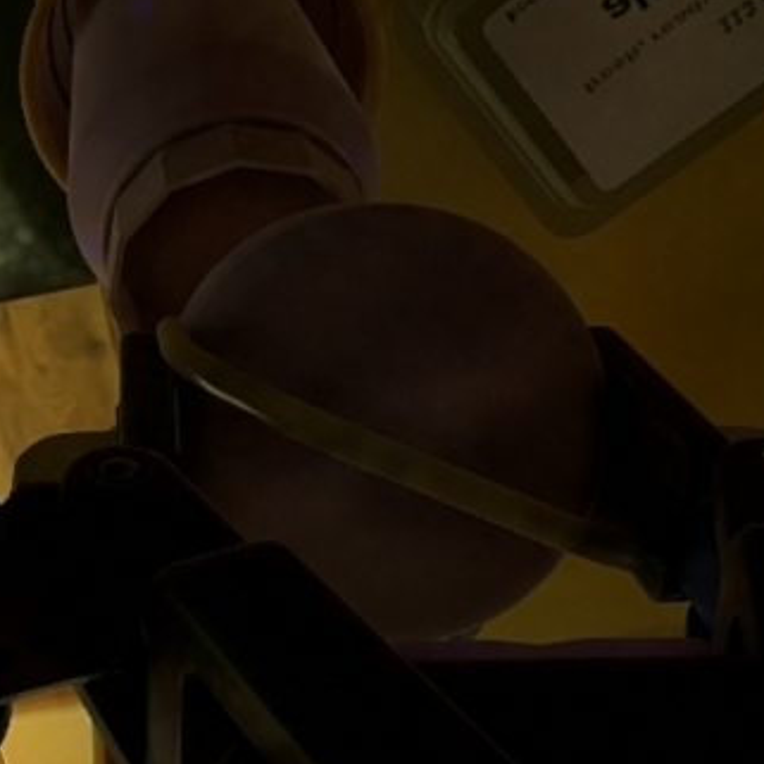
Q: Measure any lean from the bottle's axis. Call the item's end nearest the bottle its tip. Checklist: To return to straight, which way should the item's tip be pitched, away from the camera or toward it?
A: The tip should be pitched 24° toward the camera.

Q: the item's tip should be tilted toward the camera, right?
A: yes

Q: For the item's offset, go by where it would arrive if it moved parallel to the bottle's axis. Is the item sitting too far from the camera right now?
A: No

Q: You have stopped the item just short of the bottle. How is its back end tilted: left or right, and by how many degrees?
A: Right, 6°

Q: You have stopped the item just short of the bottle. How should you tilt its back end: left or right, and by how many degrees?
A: Left, 6°

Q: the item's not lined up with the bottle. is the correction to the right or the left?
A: to the left

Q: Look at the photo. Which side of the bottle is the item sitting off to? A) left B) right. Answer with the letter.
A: B

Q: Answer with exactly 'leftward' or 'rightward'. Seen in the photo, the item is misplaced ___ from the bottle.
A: rightward
